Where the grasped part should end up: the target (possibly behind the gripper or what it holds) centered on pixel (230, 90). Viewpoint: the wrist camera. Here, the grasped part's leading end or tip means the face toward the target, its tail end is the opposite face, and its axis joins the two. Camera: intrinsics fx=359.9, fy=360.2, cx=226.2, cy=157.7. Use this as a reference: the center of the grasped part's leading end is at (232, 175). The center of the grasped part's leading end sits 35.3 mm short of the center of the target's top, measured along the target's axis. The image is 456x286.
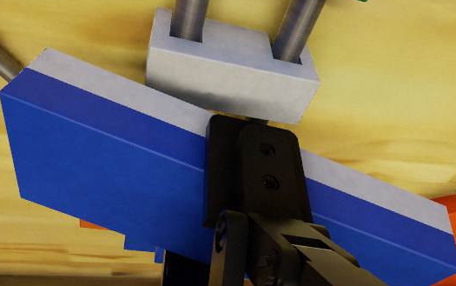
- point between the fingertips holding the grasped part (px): (222, 174)
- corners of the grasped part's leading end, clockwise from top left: (47, 44), (447, 205), (358, 265), (54, 151)
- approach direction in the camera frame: [-0.04, -0.75, 0.66]
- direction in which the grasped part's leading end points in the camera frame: [0.21, -0.71, 0.67]
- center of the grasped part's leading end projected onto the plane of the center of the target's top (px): (229, 120)

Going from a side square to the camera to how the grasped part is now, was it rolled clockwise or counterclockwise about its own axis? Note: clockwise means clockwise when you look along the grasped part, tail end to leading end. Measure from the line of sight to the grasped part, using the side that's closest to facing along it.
clockwise

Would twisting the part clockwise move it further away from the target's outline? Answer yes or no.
Yes

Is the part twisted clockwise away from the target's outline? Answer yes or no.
Yes

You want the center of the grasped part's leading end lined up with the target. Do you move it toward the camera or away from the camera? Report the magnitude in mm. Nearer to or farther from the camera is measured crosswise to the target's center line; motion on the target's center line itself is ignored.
17.9 mm toward

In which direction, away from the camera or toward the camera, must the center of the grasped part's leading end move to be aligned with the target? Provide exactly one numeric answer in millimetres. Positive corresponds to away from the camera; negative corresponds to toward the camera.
-17.9

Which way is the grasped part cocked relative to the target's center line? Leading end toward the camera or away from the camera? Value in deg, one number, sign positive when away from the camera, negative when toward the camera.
3

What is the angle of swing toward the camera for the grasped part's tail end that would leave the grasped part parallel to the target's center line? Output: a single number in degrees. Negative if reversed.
-3
